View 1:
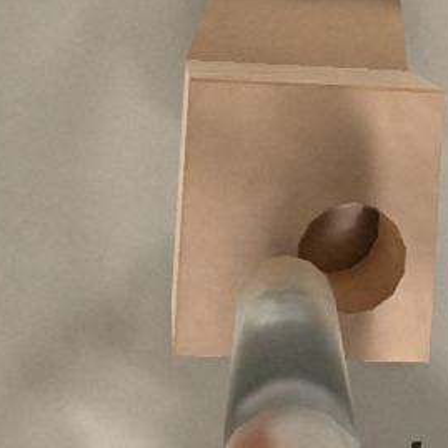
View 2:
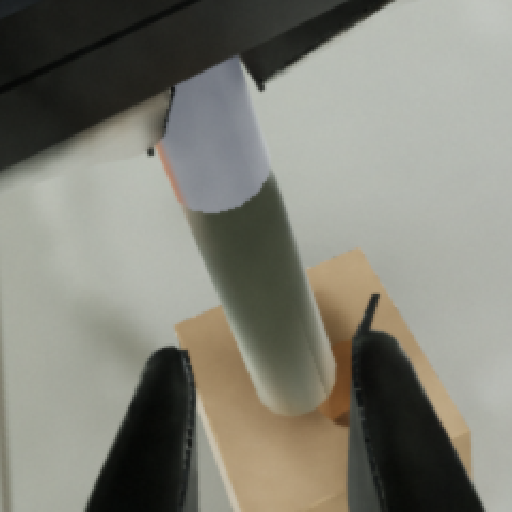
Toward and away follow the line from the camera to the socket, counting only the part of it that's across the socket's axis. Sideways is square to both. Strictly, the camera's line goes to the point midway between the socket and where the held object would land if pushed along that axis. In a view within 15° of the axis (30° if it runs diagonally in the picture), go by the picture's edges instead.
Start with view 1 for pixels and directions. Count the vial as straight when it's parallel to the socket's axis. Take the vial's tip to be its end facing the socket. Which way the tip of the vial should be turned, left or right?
It should be turned to the left.
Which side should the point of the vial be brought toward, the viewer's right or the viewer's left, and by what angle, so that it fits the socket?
The viewer's left, 5°
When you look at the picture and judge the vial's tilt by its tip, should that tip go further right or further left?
The tip should go further left.
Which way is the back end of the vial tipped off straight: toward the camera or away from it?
The back end is tipped toward the camera.
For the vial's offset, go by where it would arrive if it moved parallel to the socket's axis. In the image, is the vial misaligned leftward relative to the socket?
Yes
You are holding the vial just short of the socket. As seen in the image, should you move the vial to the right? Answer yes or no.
Yes
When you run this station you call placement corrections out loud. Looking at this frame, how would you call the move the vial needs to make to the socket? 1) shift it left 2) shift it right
2
